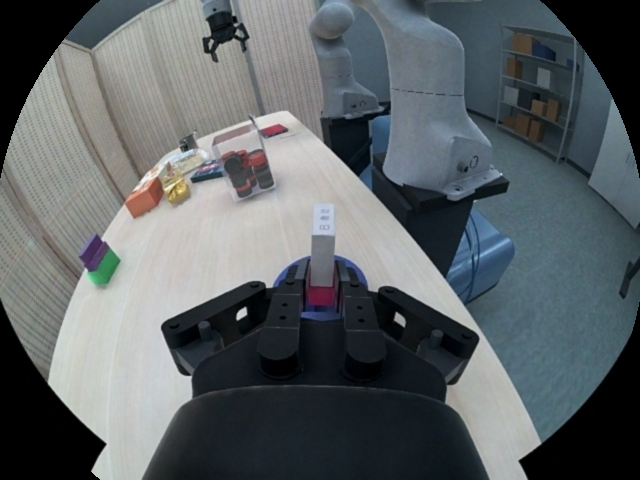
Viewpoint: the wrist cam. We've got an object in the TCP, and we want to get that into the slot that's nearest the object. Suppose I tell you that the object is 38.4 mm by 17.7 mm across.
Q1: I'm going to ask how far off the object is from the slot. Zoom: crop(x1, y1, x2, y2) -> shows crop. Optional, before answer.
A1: crop(240, 200, 390, 350)
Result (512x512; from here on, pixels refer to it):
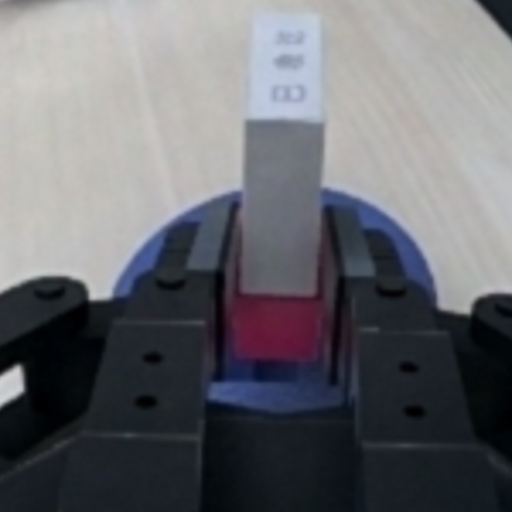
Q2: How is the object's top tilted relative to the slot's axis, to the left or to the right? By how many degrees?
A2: 11° right
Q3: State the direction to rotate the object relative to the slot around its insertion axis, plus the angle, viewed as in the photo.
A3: clockwise, 4°
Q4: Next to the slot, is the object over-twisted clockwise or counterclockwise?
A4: counterclockwise
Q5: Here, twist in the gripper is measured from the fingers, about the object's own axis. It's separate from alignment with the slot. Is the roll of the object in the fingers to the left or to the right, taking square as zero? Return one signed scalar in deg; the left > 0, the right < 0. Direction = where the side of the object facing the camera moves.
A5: 0
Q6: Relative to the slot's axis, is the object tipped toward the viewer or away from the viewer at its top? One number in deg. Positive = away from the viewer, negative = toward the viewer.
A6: 1
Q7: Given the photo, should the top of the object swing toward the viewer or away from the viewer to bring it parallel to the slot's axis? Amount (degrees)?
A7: 1° toward
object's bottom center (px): [277, 291]
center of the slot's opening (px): [265, 310]
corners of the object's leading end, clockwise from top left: [244, 229], [315, 231], [316, 361], [234, 358]
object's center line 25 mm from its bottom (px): [280, 217]
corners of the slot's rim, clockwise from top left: [237, 246], [308, 244], [297, 382], [217, 381]
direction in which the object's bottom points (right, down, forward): [-0.02, 0.76, 0.65]
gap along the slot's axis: 7.6 mm
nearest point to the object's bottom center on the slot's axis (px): [259, 292]
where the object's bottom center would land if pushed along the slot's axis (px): [282, 308]
